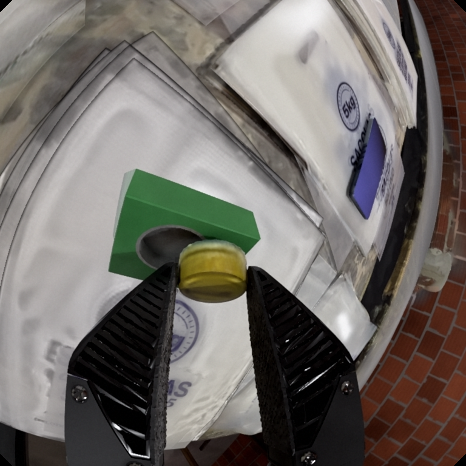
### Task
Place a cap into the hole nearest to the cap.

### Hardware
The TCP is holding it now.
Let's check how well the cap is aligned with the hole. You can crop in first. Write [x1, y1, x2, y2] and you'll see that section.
[120, 140, 360, 380]
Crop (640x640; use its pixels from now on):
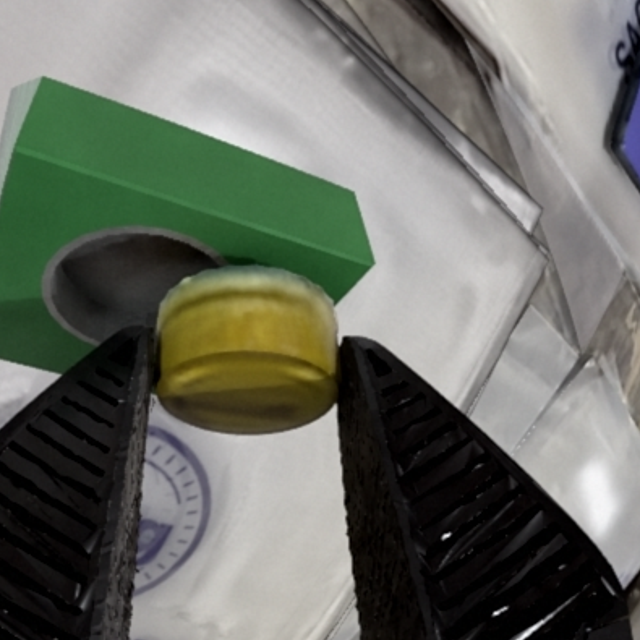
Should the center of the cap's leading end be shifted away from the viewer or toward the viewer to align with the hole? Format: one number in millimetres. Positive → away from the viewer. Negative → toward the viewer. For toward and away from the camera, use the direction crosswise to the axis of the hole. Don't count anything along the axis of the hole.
-2.4
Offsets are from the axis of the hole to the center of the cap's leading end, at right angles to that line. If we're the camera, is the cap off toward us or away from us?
away from us
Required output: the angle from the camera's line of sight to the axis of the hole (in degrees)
51.2
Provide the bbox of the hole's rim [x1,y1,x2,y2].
[50, 232, 232, 350]
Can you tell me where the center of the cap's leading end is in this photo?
(247, 322)
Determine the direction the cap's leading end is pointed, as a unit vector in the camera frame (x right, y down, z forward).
[-0.05, -0.74, 0.67]
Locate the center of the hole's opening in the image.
(140, 298)
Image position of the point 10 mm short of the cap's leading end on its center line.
(247, 377)
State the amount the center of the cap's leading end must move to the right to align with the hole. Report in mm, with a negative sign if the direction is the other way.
-16.8
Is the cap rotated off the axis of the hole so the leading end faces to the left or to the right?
right
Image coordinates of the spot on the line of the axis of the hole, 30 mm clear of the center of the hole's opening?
(135, 479)
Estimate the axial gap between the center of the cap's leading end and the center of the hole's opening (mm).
3.3
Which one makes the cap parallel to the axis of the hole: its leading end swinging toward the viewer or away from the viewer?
away
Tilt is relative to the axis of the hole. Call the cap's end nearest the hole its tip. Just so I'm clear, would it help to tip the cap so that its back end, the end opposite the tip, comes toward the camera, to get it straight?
Yes
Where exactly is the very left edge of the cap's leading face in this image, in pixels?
(157, 318)
